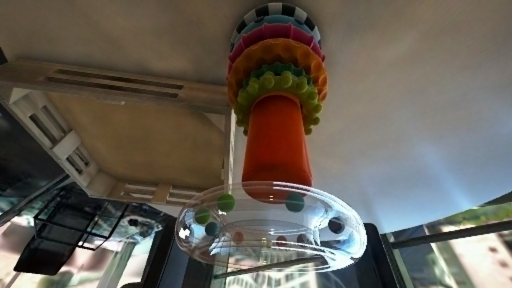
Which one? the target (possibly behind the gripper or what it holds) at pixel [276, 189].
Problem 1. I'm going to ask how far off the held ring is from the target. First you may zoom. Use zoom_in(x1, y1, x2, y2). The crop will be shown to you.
zoom_in(160, 58, 390, 288)
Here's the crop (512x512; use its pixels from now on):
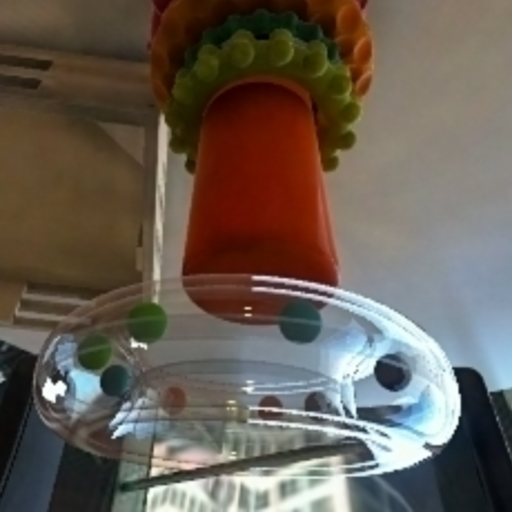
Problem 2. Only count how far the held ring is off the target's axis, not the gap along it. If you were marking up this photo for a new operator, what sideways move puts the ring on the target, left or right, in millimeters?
Right, 4.6 mm
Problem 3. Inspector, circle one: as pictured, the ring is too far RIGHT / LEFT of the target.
Left
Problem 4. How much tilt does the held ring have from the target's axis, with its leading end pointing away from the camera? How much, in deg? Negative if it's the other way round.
-6
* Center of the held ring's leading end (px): (240, 346)
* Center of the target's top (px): (259, 292)
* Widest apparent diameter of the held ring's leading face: 339 px
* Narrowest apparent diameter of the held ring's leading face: 124 px
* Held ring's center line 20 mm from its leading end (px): (238, 446)
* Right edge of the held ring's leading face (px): (408, 352)
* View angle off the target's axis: 58 deg
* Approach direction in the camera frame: [0.06, -0.71, 0.70]
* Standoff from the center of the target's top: 14.5 mm
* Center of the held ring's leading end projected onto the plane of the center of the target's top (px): (241, 291)
